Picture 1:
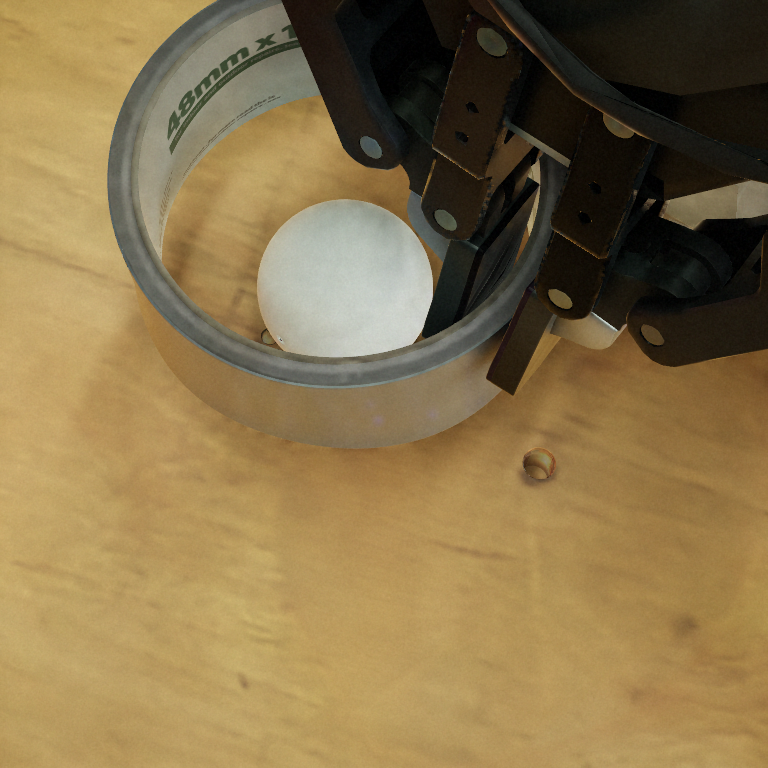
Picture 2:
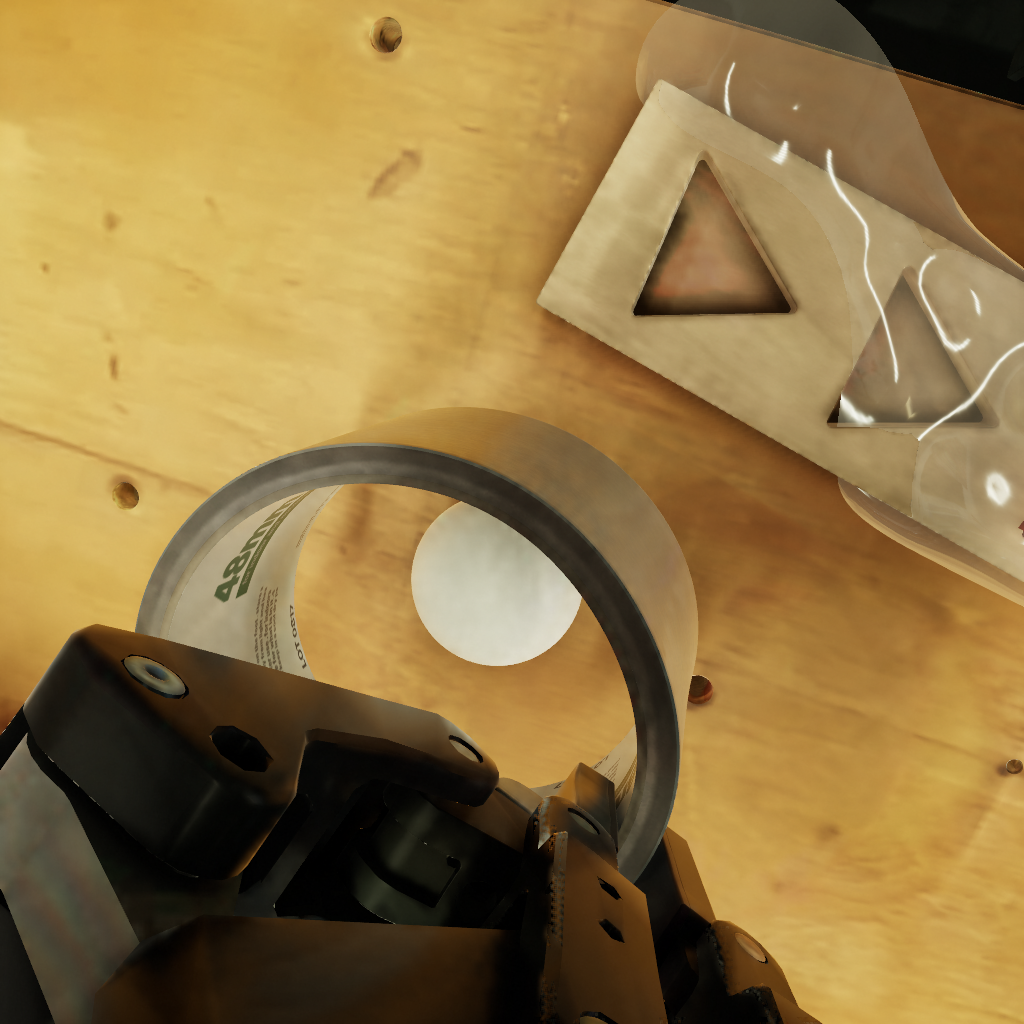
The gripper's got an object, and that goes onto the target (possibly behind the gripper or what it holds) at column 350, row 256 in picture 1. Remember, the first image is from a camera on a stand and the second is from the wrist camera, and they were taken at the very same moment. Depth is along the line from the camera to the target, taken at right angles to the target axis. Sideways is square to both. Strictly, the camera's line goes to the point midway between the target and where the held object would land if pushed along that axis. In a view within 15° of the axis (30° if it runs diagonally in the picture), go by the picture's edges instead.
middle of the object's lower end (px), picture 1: (345, 251)
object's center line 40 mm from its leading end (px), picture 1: (338, 181)
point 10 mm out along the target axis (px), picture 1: (354, 239)
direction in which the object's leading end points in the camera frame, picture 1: [0.02, 0.30, 0.95]
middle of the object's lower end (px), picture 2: (470, 617)
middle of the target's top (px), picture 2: (482, 603)
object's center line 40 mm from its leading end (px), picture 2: (401, 694)
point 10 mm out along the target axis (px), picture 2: (473, 617)
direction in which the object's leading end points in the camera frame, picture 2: [0.25, -0.21, 0.94]
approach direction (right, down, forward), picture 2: [0.15, -0.20, 0.97]
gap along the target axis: 0.006 m
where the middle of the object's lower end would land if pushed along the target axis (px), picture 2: (476, 609)
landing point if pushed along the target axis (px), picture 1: (344, 261)
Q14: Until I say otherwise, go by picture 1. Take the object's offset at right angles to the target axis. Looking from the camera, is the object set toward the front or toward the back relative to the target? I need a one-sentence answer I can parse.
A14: It is set toward the front.
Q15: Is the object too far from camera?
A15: No
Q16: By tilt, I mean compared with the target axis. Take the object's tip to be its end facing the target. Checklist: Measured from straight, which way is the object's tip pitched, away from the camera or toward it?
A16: The tip is pitched 2° away from the camera.
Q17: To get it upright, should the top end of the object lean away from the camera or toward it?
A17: away
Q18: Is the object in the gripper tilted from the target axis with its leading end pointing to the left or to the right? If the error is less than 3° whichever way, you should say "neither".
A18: right
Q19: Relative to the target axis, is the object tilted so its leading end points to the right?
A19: yes
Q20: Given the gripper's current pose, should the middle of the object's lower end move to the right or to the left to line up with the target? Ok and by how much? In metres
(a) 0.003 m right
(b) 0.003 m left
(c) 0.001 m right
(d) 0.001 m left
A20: c
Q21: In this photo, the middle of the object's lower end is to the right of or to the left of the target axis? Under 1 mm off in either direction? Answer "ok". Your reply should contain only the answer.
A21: left
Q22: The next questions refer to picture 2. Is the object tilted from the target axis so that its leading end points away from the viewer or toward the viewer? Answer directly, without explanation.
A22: toward
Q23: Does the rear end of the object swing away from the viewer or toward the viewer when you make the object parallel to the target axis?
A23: toward
